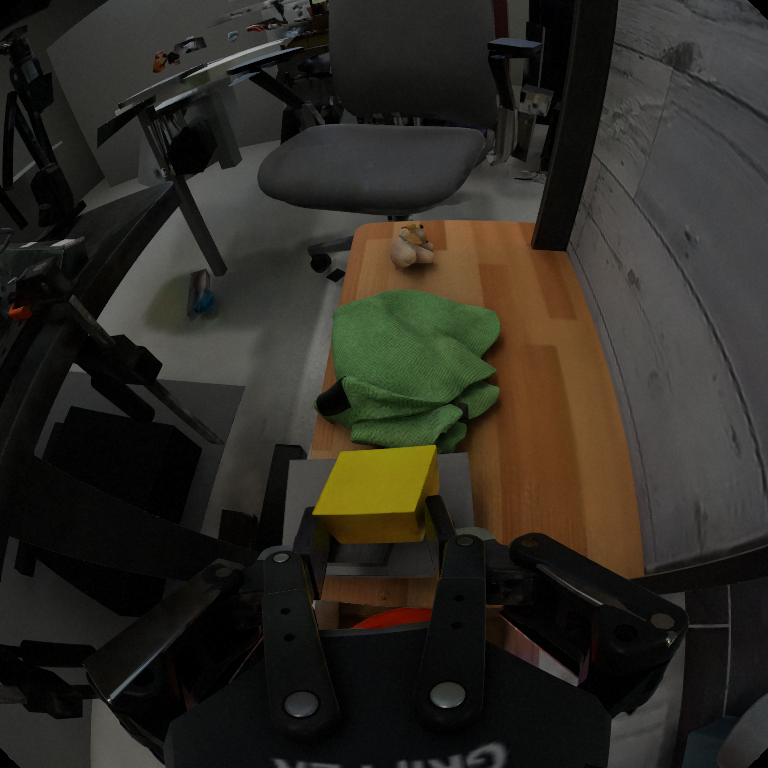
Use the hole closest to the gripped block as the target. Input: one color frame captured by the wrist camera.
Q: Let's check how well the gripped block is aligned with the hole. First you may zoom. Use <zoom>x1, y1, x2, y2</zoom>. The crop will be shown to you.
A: <zoom>250, 380, 520, 650</zoom>
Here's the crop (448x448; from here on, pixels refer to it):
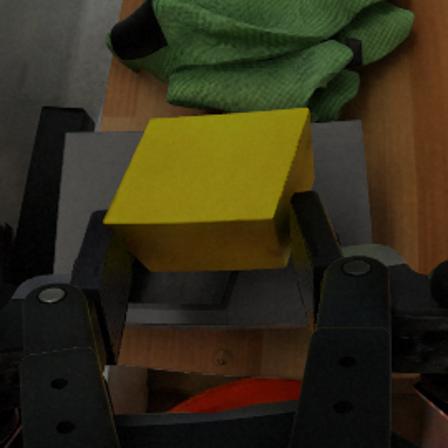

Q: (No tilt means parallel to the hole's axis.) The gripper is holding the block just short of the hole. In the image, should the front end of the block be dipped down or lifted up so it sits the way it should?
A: up

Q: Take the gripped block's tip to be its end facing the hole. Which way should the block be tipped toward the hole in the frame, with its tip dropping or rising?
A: rising

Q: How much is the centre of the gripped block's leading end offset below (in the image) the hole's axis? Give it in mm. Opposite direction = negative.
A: -6.9

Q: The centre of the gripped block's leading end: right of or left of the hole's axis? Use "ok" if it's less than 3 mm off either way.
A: Right

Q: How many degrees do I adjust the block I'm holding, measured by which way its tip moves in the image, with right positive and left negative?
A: -3°

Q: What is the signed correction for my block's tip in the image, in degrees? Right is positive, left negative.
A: -3°

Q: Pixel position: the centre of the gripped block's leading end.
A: (233, 225)

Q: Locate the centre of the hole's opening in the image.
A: (172, 259)

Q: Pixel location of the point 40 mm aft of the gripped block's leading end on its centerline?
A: (206, 168)

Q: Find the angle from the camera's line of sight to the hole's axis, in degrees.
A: 14°

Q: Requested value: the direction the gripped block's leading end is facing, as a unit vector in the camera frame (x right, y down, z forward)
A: [0.17, 0.63, 0.75]

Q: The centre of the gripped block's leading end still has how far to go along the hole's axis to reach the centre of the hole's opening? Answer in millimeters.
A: Hard to tell from nearly end-on: about 4 to 25 mm. A side view would help.

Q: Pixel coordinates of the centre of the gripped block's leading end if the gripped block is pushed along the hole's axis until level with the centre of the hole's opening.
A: (239, 238)
